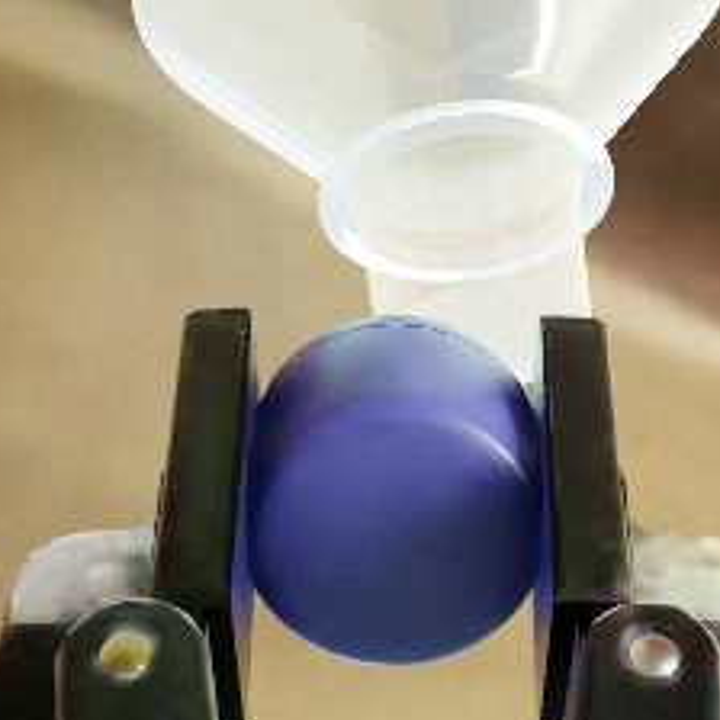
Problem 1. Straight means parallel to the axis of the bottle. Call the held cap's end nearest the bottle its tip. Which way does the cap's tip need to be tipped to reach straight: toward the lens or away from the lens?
Toward the lens, by 37°.
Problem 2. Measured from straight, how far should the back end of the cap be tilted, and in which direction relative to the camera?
37°, away from the camera
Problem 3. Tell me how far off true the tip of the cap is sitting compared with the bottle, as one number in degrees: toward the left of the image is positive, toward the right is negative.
-2°
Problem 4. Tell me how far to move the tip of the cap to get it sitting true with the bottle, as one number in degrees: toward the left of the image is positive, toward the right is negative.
2°
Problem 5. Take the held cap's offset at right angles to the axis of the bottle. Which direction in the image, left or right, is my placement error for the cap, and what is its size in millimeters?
Left, 10.8 mm
